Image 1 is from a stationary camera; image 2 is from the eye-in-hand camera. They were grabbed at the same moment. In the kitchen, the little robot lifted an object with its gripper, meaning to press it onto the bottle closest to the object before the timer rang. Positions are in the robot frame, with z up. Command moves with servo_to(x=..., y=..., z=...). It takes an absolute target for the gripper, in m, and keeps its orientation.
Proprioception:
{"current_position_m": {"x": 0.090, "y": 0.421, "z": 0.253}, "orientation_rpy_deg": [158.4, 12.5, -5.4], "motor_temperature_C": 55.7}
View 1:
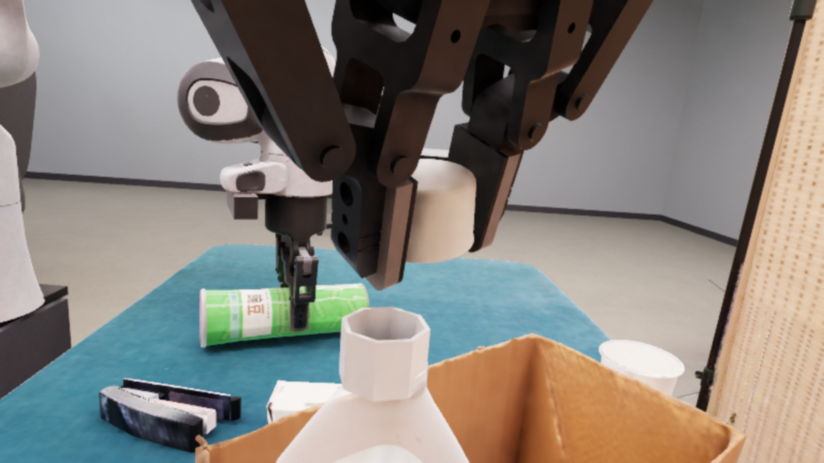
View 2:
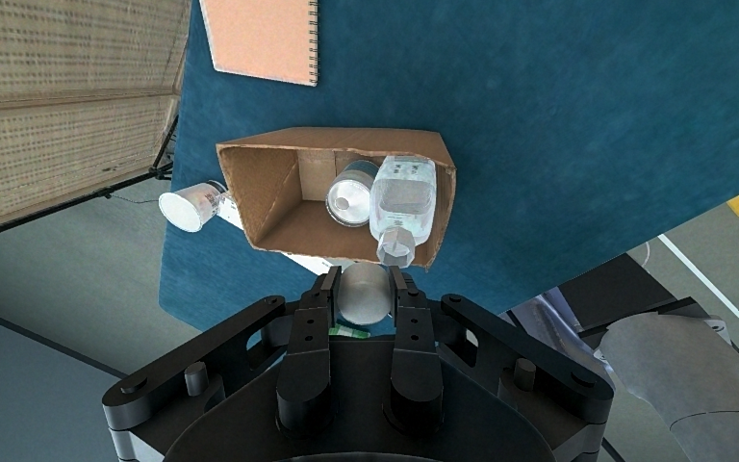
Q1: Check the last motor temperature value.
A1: 55.7 C

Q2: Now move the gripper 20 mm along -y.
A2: servo_to(x=0.090, y=0.401, z=0.253)
